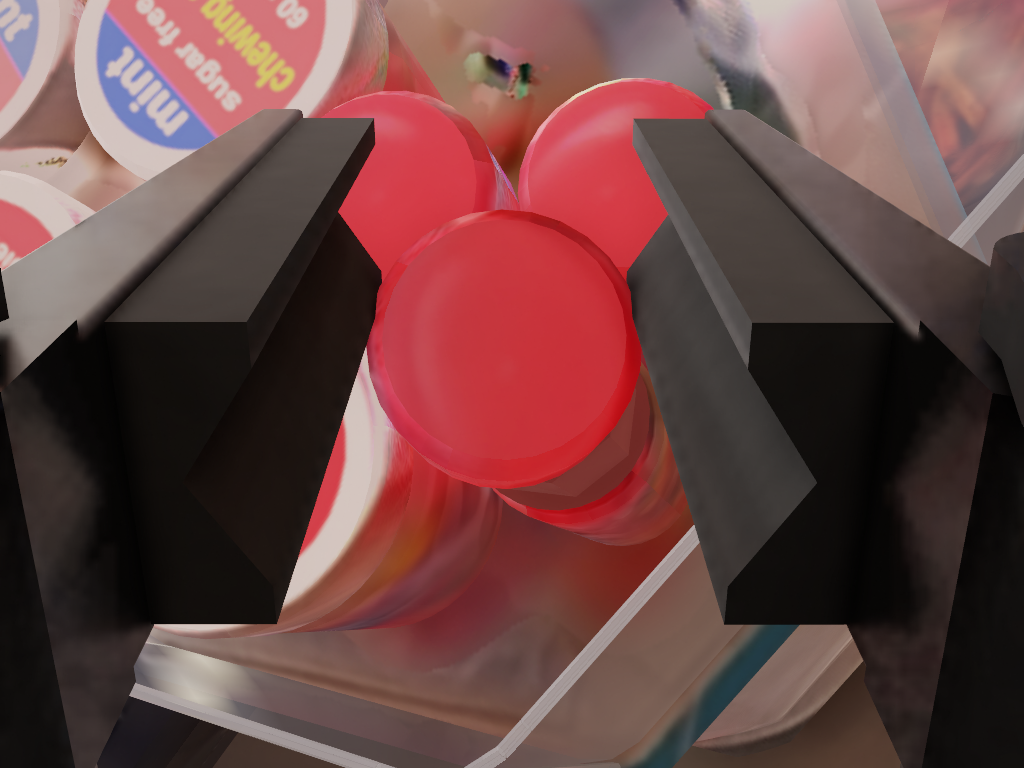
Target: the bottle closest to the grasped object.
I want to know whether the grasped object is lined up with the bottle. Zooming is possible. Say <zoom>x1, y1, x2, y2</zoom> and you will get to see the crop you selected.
<zoom>260, 140, 690, 570</zoom>
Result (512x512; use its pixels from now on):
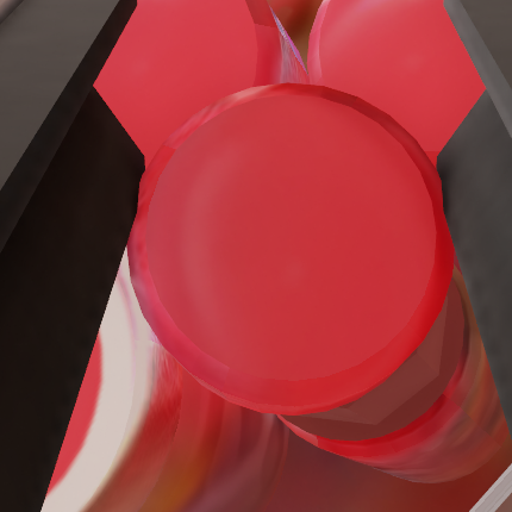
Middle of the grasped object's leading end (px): (290, 270)
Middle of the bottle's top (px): (318, 299)
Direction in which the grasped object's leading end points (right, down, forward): [-0.01, 0.14, 0.99]
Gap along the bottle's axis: 6.9 mm
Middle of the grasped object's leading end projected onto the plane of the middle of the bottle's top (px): (306, 284)

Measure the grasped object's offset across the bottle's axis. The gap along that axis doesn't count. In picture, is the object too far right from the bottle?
No

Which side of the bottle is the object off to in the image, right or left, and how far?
Left, 1.3 mm

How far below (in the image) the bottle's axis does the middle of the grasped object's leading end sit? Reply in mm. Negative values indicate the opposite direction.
-1.7

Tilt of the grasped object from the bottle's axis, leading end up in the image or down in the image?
Up

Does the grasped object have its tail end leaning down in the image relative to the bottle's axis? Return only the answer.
Yes

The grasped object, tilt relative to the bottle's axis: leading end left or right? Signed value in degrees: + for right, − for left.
-14

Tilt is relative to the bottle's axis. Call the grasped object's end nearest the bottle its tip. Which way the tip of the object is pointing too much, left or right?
It points too much to the left.
